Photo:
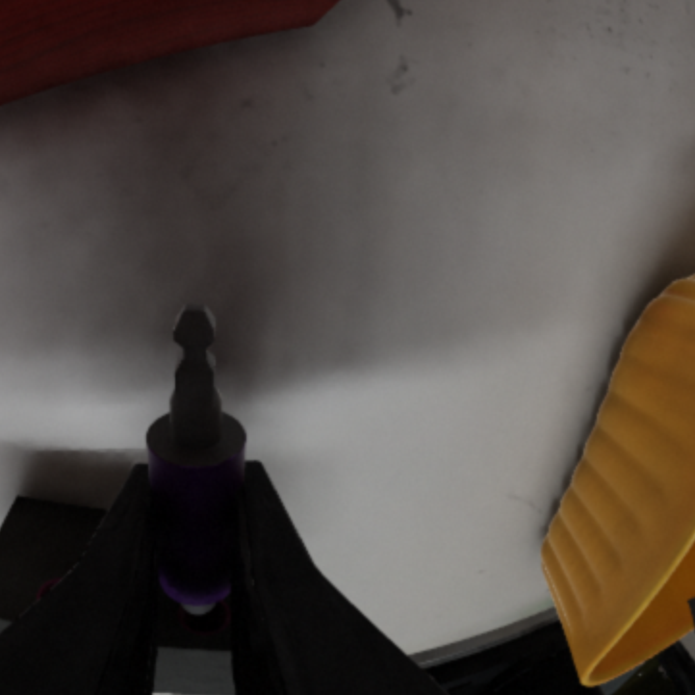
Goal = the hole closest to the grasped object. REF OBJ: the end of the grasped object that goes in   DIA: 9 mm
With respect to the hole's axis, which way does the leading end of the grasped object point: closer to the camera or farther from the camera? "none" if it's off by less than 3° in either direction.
none
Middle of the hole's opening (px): x=204, y=614
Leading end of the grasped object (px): x=198, y=605
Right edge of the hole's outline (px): x=227, y=616
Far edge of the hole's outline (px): x=206, y=597
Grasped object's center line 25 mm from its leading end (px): x=197, y=548
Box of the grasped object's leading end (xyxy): [183, 594, 213, 617]
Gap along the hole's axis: 4.6 mm
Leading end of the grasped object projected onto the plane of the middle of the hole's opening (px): x=197, y=614
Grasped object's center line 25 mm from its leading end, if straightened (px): x=204, y=546
